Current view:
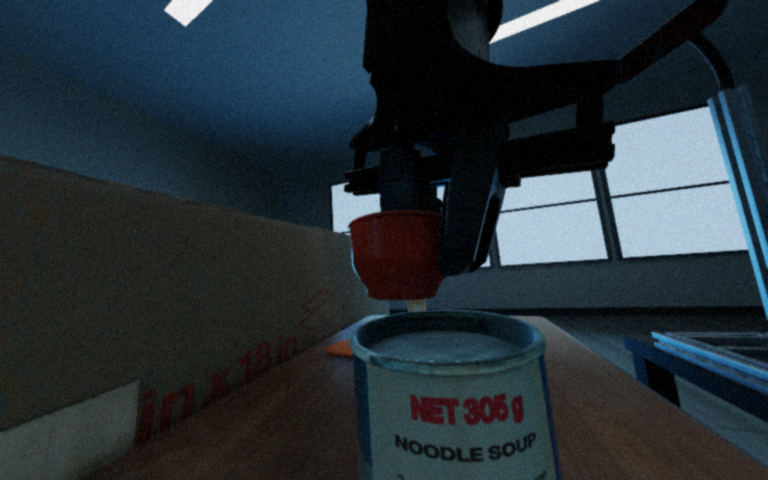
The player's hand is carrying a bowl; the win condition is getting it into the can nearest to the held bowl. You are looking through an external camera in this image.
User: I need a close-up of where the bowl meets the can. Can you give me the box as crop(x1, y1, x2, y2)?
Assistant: crop(300, 100, 680, 480)
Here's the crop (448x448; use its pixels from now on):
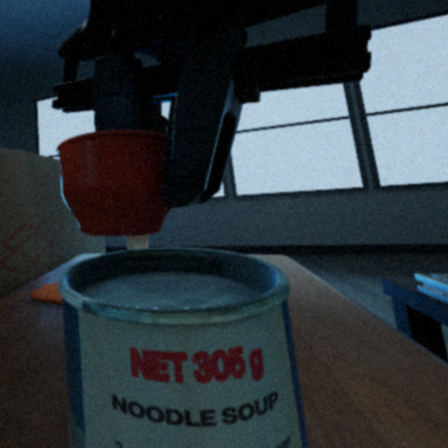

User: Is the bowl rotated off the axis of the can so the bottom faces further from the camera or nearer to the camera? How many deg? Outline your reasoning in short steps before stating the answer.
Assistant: If it were straight, the bowl would be seen about 82° from end-on
It's seen about 87° from end-on
Its tail end leans 87 - 82 = 5° further from the camera, so its bottom points nearer to the camera
Answer: nearer, 5°

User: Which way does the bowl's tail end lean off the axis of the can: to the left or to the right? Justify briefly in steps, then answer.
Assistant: Bottom at (120, 234)
30 mm back along its center line: (118, 154)
If it were straight, that would be at (114, 152)
The difference has a component of 3.5 px to the right
At about 2.63 px/mm, that's 3.5 / 2.63 = 1.3 mm
Its tail end leans asin(1.3 / 30) = 2° that way, so its bottom points to the left
Answer: right

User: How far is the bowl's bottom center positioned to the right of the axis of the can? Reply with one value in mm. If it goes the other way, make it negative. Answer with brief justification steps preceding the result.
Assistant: Bottom at (120, 234), can at (162, 267)
Gap along the axis ≈ 9.1 mm
Pushed straight in, it lands at (122, 260)
Its miss has a component of 38.7 px to the left
Scale that way ≈ 3.02 px/mm
Offset = 38.7 / 3.02 = 12.8 mm
Answer: -12.8

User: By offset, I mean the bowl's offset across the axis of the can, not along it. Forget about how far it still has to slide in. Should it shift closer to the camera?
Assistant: Yes

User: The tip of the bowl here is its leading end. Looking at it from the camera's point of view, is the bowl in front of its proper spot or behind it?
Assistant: behind

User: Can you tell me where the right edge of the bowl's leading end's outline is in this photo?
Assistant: (161, 234)

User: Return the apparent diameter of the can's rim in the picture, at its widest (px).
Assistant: 210 px

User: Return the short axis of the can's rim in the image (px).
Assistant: 59 px

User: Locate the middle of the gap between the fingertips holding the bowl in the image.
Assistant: (161, 206)

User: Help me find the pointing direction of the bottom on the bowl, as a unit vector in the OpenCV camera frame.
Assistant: [0.01, 0.98, -0.20]

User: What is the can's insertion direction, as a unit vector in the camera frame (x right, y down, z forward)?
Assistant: [0.07, 0.99, -0.12]

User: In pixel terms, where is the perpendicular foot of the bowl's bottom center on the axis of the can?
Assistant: (159, 237)

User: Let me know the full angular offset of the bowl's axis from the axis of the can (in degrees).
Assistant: 6°
